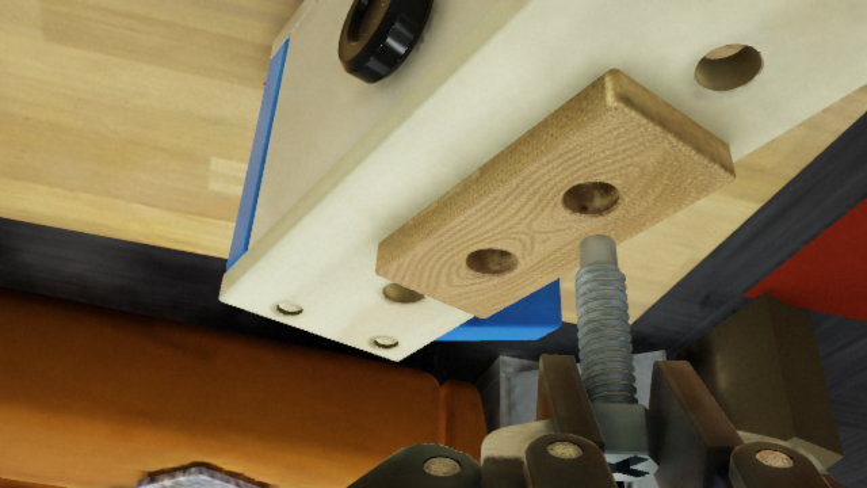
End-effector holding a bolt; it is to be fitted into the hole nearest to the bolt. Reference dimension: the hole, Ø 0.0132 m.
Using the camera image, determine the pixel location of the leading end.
(596, 243)
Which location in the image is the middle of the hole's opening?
(591, 199)
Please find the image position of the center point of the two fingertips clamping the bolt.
(609, 404)
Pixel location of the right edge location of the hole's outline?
(620, 197)
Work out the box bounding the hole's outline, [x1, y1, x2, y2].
[563, 182, 619, 216]
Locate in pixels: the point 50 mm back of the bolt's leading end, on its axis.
(614, 456)
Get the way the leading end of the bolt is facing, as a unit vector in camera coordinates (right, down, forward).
[0.04, -0.83, 0.55]
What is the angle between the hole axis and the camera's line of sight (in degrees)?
53.5°
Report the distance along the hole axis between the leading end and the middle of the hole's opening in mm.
11.2 mm
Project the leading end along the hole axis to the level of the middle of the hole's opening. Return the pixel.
(593, 204)
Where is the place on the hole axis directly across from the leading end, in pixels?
(594, 239)
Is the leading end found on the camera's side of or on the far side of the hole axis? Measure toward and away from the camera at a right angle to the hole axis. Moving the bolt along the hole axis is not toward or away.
Far side
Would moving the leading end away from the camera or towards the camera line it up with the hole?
Towards
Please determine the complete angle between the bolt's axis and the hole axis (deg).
0.4°
